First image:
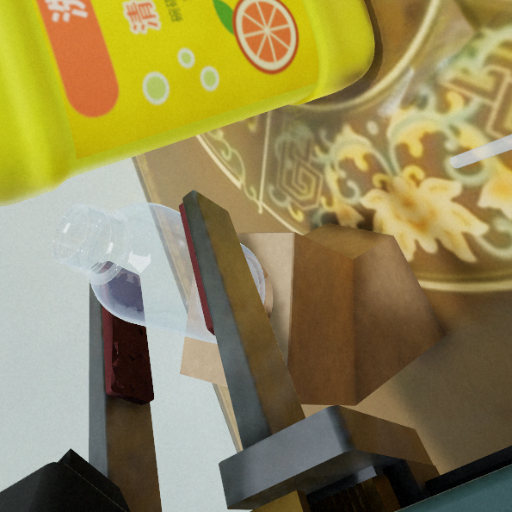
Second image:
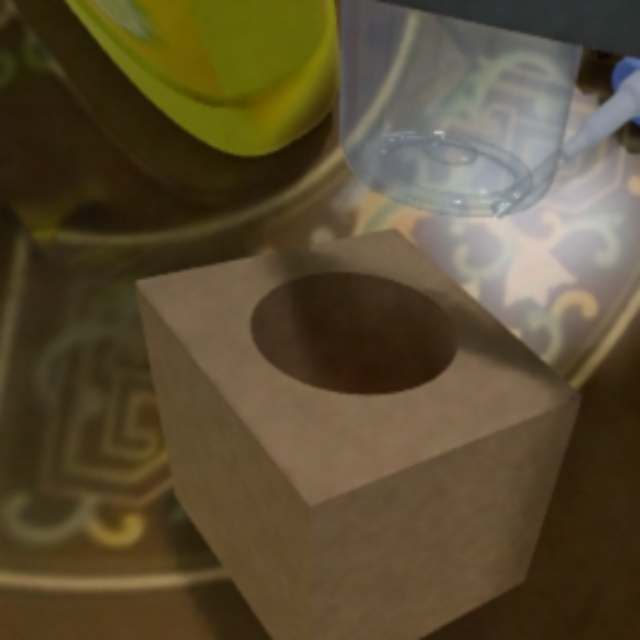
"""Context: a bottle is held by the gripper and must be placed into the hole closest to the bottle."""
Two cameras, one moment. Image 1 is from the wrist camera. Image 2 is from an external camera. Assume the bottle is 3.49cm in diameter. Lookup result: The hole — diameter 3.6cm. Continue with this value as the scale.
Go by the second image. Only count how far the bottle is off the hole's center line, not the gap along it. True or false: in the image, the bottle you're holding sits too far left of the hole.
False
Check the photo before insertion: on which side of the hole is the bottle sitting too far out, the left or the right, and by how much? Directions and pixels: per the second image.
The right, 12.9 mm
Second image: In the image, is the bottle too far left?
No
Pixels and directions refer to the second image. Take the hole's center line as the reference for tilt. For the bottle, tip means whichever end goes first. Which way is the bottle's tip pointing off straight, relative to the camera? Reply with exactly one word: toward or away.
toward
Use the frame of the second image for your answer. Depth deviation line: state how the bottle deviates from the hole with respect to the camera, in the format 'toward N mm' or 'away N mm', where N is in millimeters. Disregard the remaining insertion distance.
away 8.9 mm
